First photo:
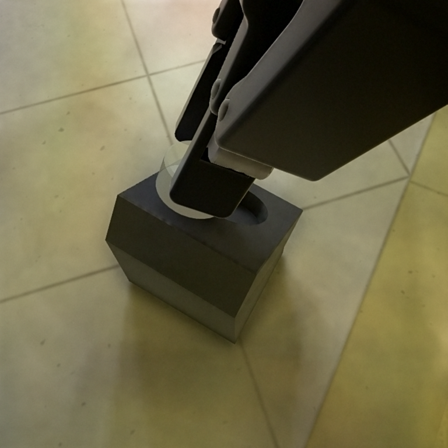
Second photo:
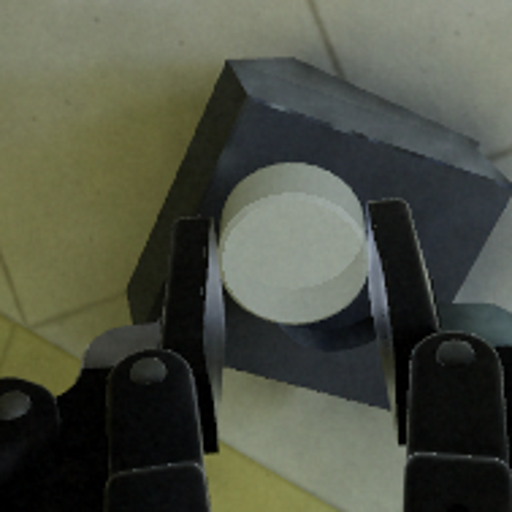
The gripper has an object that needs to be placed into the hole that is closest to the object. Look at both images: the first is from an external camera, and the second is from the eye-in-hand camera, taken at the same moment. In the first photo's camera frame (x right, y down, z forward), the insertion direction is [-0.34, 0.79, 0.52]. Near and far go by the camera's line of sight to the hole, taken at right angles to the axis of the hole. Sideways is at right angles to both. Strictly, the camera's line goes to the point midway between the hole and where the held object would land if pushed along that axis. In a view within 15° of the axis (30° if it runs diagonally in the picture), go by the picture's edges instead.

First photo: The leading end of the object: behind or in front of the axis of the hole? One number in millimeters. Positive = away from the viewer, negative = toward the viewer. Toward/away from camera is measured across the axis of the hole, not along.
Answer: -15.1

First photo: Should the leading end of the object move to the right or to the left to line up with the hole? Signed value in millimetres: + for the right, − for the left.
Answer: 16.3

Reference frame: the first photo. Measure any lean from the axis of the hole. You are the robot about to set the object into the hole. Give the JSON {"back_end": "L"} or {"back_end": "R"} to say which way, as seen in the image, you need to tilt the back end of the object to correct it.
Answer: {"back_end": "L"}

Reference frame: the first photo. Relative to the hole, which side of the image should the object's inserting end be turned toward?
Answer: Right

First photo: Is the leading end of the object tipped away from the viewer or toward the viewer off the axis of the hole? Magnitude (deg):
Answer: Away, 13°

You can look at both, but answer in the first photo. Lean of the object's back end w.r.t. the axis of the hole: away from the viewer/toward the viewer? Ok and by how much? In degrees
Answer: Toward, 13°
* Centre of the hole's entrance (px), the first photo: (233, 201)
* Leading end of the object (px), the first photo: (191, 190)
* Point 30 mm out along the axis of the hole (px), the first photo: (261, 135)
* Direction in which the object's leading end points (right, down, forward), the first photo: [-0.33, 0.64, 0.69]
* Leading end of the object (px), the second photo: (292, 227)
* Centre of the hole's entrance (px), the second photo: (343, 288)
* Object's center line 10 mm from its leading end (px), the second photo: (292, 254)
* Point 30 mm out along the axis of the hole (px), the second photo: (393, 377)
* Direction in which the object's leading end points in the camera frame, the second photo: [0.09, -0.39, 0.92]
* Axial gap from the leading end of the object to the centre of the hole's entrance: 6.1 mm
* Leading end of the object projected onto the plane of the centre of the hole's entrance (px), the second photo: (284, 212)
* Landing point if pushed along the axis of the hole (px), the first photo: (186, 204)

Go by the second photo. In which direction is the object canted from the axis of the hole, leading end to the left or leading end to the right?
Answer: Right
